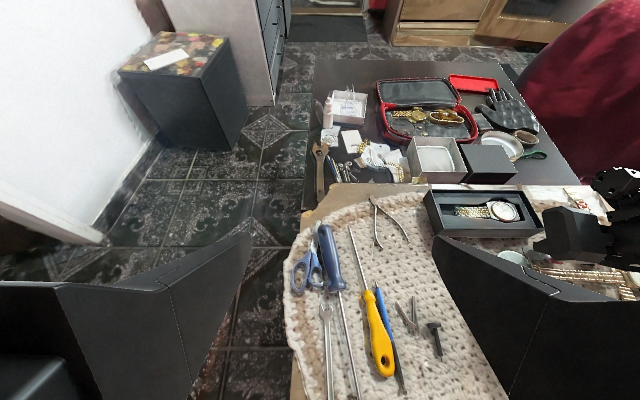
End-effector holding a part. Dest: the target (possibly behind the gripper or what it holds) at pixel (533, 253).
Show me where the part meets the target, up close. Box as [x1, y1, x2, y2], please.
[480, 200, 580, 300]
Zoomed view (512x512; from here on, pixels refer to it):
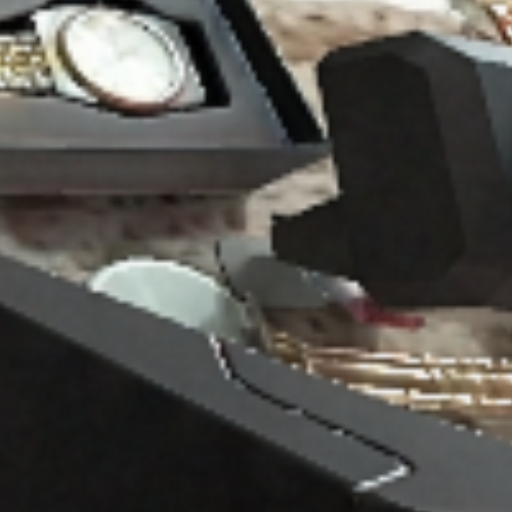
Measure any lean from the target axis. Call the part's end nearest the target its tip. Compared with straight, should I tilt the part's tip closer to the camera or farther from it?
Farther from the camera.
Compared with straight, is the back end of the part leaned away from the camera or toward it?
Away from the camera
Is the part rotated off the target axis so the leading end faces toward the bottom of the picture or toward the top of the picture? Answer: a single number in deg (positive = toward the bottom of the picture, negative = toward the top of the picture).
12
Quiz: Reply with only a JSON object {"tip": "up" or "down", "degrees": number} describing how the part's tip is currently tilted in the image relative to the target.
{"tip": "down", "degrees": 12}
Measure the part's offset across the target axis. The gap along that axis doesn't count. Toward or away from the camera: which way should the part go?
Toward the camera
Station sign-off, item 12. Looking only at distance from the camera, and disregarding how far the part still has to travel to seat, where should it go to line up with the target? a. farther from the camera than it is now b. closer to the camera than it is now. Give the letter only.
b
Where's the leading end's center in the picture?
(339, 272)
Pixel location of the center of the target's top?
(273, 271)
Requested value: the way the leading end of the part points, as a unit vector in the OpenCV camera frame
[-0.22, 0.73, 0.65]
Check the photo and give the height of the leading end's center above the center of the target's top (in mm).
14.8 mm
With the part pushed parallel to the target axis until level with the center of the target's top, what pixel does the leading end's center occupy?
(299, 287)
